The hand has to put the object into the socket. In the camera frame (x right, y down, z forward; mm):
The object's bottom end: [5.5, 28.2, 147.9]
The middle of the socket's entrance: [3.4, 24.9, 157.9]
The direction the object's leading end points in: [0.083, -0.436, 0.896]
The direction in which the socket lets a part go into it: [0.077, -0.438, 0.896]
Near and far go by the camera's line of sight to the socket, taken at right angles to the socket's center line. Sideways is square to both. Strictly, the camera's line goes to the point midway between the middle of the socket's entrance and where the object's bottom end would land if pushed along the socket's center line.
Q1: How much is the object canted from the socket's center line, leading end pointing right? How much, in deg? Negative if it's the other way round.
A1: 0

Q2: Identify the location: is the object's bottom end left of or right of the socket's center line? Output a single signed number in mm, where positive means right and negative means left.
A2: 2.8

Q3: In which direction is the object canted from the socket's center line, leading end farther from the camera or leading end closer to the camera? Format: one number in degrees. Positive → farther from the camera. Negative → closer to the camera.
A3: 0

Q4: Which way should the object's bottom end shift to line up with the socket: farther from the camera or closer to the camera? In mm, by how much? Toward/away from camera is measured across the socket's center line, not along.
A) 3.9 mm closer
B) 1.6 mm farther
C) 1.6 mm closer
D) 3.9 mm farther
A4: B
